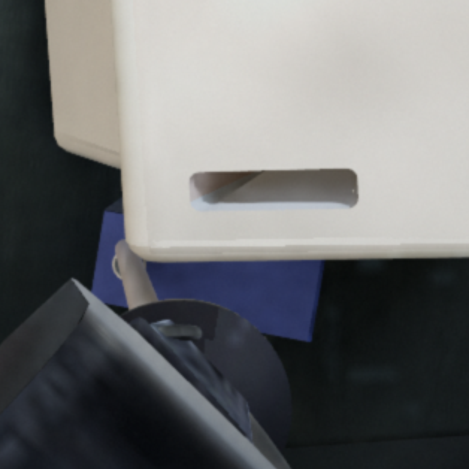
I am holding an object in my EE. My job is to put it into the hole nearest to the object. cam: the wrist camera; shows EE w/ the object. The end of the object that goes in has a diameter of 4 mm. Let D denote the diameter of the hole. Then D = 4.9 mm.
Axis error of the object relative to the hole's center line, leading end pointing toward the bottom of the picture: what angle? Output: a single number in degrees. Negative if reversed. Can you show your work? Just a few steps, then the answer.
Leading end at (125, 248)
30 mm back along its center line: (139, 293)
If it were straight, that would be at (96, 277)
The difference has a component of 16.1 px toward the bottom of the picture
At about 6.91 px/mm, that's 16.1 / 6.91 = 2.3 mm
Its rear end leans asin(2.3 / 30) = 4° that way, so its leading end points toward the top of the picture
Answer: -4

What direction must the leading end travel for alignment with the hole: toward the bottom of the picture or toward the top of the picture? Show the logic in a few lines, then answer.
Leading end at (125, 248), hole at (129, 264)
Gap along the axis ≈ 0.4 mm
Pushed straight in, it lands at (125, 247)
Its miss has a component of 16.6 px toward the top of the picture
Scale that way ≈ 5.93 px/mm
Offset = 16.6 / 5.93 = 2.8 mm
Answer: down

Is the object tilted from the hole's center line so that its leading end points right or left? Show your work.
Leading end at (125, 248)
30 mm back along its center line: (139, 293)
If it were straight, that would be at (96, 277)
The difference has a component of 42.5 px right
At about 6.87 px/mm, that's 42.5 / 6.87 = 6.2 mm
Its rear end leans asin(6.2 / 30) = 12° that way, so its leading end points left
Answer: left
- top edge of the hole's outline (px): (129, 249)
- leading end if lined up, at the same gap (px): (128, 265)
